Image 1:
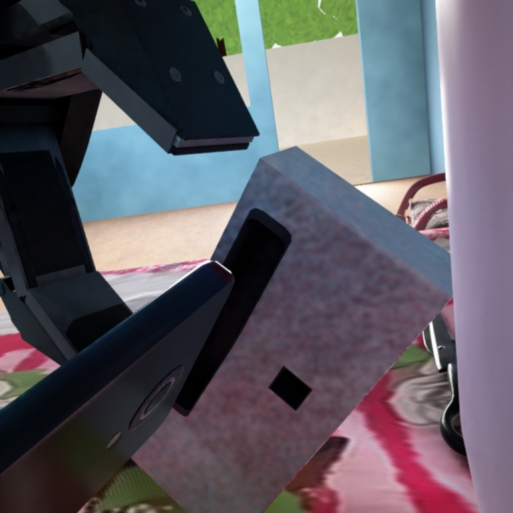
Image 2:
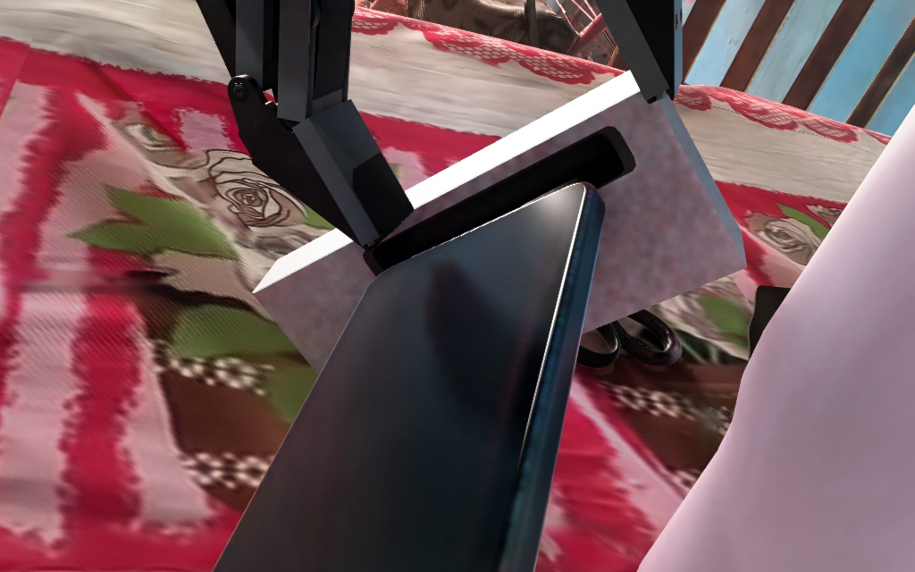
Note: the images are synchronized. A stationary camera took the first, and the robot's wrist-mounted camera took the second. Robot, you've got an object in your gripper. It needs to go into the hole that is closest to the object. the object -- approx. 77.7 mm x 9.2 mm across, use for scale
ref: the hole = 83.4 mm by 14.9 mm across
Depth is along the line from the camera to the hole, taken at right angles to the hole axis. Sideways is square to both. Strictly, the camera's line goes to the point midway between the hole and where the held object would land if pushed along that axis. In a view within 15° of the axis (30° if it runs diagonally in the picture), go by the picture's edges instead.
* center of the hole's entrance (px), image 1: [216, 326]
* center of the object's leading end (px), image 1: [189, 346]
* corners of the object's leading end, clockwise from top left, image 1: [215, 259], [239, 277], [169, 414], [151, 399]
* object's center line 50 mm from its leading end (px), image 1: [62, 461]
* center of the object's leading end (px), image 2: [483, 237]
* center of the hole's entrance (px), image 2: [491, 214]
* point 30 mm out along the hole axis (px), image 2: [472, 264]
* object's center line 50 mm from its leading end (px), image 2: [438, 348]
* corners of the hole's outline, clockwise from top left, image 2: [368, 250], [603, 130], [629, 174], [395, 287]
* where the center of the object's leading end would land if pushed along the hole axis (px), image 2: [492, 214]
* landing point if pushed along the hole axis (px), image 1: [216, 325]

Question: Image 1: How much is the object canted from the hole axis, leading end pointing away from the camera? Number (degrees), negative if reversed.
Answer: -3

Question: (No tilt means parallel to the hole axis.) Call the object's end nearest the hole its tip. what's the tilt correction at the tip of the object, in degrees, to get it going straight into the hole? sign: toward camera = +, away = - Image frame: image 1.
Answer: -3°

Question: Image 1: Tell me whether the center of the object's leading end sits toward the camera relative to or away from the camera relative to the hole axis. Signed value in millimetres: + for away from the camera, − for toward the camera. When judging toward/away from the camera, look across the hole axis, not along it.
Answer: -0.3

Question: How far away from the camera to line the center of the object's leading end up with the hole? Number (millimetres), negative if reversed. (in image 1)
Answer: 0.3

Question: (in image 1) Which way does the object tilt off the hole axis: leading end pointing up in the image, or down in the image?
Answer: up

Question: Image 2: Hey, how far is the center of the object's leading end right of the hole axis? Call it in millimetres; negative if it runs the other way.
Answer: 0.1
